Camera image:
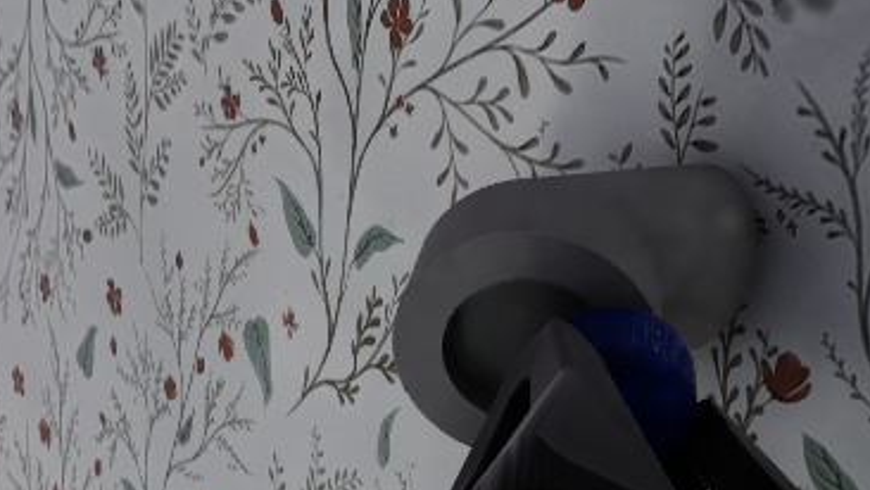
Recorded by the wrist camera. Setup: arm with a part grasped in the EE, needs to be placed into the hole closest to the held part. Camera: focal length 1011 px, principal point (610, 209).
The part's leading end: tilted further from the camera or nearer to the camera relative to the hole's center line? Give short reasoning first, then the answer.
If it were straight, the part would be seen about 35° from end-on
It's seen about 38° from end-on
Its back end leans 38 - 35 = 3° further from the camera, so its leading end points nearer to the camera
Answer: nearer
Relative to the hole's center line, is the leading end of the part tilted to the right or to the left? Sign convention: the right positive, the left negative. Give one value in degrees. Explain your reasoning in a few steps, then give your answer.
Leading end at (614, 373)
10 mm back along its center line: (614, 408)
If it were straight, that would be at (613, 405)
The difference has a component of 1.0 px to the right
At about 5.63 px/mm, that's 1.0 / 5.63 = 0.2 mm
Its back end leans asin(0.2 / 10) = 1° that way, so its leading end points to the left
Answer: -1
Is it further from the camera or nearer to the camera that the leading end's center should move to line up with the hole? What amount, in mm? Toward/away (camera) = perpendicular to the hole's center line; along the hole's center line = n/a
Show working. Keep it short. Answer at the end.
Leading end at (614, 373), hole at (527, 353)
Gap along the axis ≈ 1.8 mm
Pushed straight in, it lands at (614, 367)
Its miss has a component of 6.6 px further from the camera
Scale that way ≈ 4.48 px/mm
Offset = 6.6 / 4.48 = 1.5 mm
Answer: nearer, 1.5 mm
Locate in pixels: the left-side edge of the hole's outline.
(441, 346)
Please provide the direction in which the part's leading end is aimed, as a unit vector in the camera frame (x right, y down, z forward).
[0.00, -0.48, 0.87]
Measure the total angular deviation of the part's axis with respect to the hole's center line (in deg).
4°
